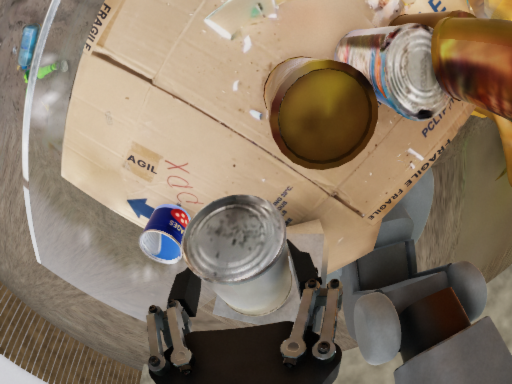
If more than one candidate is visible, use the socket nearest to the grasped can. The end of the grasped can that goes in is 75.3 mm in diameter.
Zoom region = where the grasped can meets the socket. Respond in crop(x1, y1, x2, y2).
crop(150, 190, 330, 370)
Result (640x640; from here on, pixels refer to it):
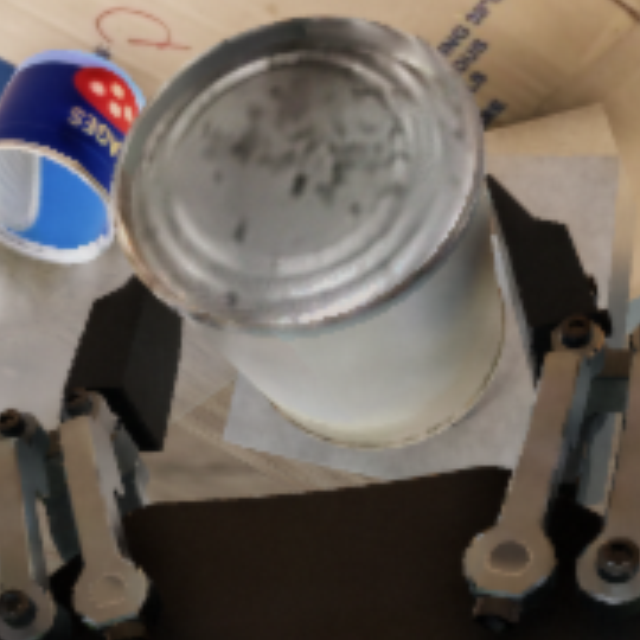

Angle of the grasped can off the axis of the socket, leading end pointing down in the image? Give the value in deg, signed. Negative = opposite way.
14

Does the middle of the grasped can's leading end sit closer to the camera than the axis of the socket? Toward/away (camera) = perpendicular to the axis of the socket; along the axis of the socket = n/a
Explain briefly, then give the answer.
Leading end at [375, 328], socket at [413, 321]
Gap along the axis ≈ 29.9 mm
Pushed straight in, it lands at [411, 346]
Its miss has a component of 9.9 px closer to the camera
Scale that way ≈ 2.82 px/mm
Offset = 9.9 / 2.82 = 3.5 mm
Final answer: yes

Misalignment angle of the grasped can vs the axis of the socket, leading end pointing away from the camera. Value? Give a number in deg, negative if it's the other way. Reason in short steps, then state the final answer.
Leading end at [375, 328]
50 mm back along its center line: [342, 256]
If it were straight, that would be at [295, 287]
The difference has a component of 21.2 px closer to the camera
At about 3.6 px/mm, that's 21.2 / 3.6 = 5.9 mm
Its tail end leans asin(5.9 / 50) = 7° that way, so its leading end points farther from the camera
Final answer: 7
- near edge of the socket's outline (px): [516, 373]
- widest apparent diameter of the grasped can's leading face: 257 px
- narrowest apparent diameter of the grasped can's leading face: 227 px
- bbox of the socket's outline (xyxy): [307, 213, 529, 435]
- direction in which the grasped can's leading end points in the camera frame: [0.16, 0.68, 0.71]
